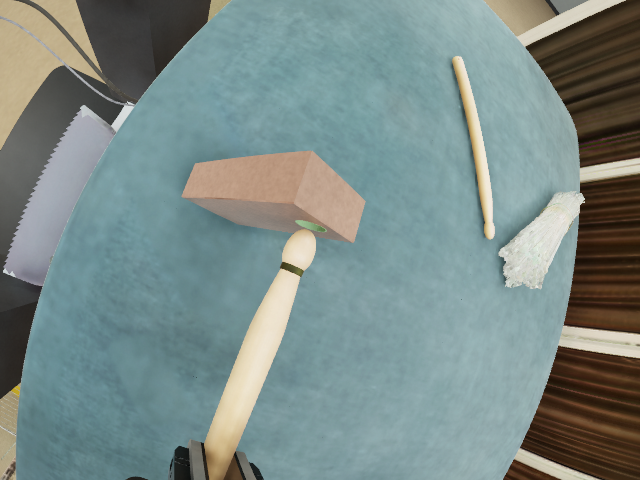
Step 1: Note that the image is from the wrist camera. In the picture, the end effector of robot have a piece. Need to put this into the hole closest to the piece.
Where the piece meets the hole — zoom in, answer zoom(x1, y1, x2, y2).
zoom(210, 190, 390, 370)
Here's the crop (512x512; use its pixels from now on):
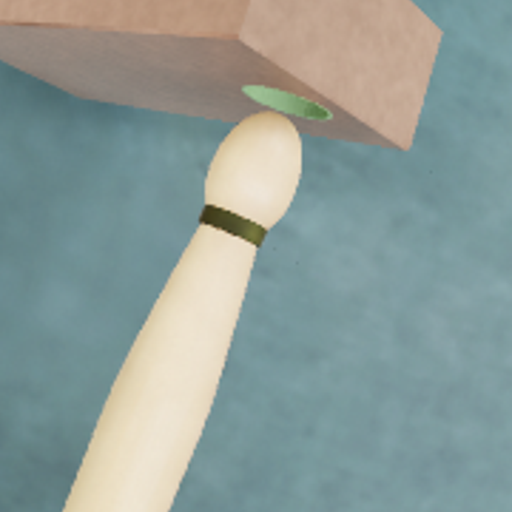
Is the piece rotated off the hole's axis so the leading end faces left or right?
Right
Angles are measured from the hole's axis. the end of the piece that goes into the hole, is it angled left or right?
right
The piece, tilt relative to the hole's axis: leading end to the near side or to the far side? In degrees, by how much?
2 deg to the far side
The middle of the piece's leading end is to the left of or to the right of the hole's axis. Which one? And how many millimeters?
0.6 mm left
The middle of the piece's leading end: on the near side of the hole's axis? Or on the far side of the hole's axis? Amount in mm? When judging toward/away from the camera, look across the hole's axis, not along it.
Can't tell exactly from this view: somewhere between 12.0 mm to the near side and 2.0 mm to the near side. I'd look again from closer, or from another side.
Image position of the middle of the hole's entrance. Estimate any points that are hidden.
(287, 103)
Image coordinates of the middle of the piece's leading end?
(279, 115)
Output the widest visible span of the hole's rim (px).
87
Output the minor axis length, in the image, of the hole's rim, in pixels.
18
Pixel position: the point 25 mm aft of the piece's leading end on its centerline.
(218, 259)
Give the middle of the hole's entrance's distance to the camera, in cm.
14.3 cm
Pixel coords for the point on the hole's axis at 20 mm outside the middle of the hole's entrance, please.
(251, 216)
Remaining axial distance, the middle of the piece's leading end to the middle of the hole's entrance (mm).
3.5 mm
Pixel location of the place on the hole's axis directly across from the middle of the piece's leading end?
(281, 122)
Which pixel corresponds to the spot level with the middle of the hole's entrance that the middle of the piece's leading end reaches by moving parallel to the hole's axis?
(285, 95)
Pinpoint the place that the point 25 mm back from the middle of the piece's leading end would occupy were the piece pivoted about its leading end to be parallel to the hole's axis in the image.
(232, 264)
